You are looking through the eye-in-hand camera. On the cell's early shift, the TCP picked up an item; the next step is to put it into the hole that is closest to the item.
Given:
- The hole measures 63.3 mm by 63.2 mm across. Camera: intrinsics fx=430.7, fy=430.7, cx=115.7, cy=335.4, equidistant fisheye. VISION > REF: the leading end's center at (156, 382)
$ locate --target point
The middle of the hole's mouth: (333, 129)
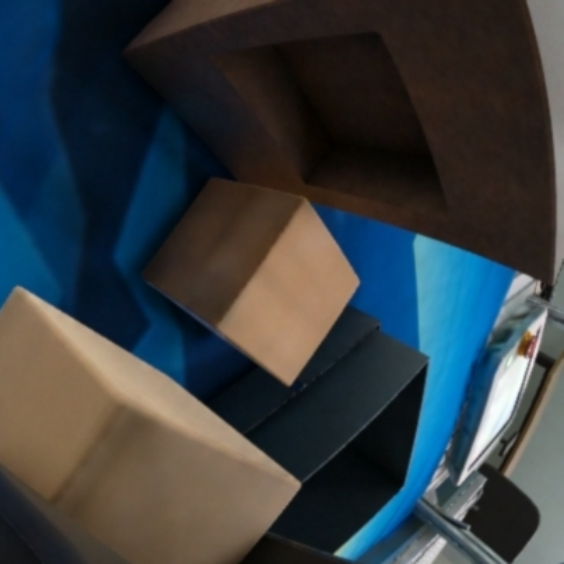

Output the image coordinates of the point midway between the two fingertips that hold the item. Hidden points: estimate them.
(90, 494)

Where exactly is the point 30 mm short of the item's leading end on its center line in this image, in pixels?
(83, 485)

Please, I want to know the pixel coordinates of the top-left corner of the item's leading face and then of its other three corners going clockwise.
(15, 283), (168, 376), (303, 484), (125, 398)

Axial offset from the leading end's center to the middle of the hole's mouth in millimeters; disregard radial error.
87.6 mm

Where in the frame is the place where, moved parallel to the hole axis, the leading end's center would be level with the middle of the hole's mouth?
(358, 106)

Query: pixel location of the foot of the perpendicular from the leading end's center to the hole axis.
(154, 370)

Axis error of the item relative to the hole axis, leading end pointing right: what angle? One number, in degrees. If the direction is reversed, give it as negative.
-4

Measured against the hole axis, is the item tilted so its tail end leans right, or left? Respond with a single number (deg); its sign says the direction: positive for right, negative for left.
4

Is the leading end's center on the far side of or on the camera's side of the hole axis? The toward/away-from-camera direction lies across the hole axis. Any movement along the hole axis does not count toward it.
camera's side

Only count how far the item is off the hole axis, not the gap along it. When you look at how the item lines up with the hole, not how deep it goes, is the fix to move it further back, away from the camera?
Yes

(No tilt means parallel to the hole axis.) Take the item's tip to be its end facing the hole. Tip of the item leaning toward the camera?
No

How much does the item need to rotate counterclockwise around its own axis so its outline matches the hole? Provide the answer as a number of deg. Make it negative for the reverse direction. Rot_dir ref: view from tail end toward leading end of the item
1

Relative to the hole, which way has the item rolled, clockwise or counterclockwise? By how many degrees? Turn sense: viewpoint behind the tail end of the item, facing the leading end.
clockwise, 1°
